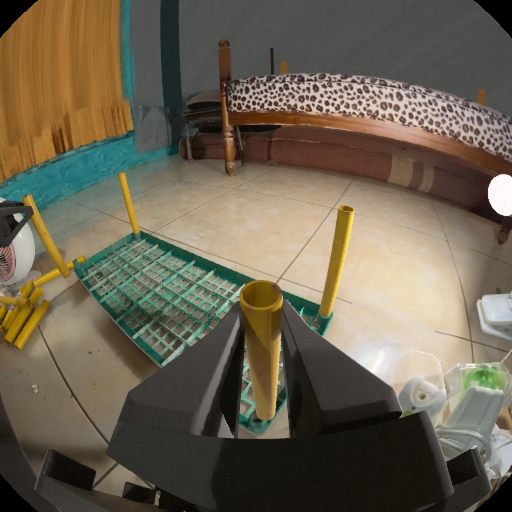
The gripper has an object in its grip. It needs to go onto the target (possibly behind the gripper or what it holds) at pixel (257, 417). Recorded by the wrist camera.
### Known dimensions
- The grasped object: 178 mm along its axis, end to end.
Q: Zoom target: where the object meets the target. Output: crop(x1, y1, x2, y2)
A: crop(220, 360, 320, 460)
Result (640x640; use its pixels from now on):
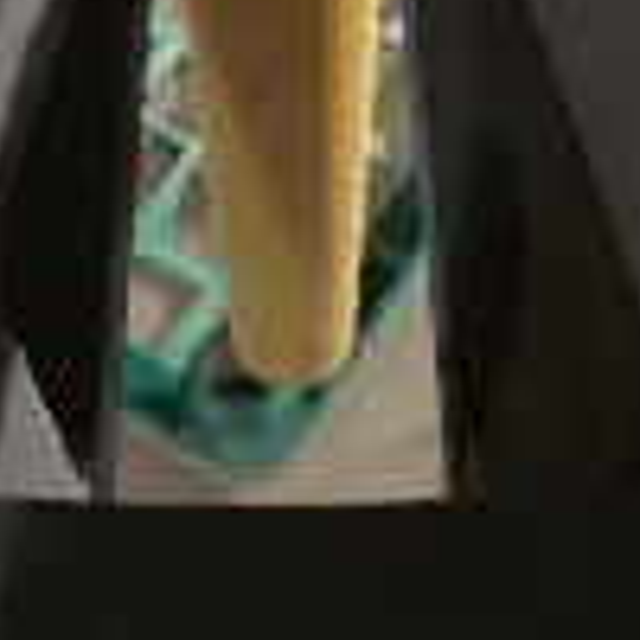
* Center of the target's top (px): [236, 366]
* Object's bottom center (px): [292, 335]
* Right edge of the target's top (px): [284, 364]
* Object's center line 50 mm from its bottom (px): [288, 236]
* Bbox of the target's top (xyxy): [190, 324, 283, 408]
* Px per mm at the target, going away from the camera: 5.4
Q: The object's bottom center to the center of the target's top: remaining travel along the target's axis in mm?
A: Can't tell exactly at this size: probably 0 to 23 mm. A closer look would settle it.
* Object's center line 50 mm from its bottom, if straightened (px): [295, 238]
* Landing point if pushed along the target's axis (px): [292, 343]
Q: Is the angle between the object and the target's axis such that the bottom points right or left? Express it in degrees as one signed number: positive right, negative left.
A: 1
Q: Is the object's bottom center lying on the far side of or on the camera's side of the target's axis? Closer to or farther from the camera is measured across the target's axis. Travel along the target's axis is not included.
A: Far side
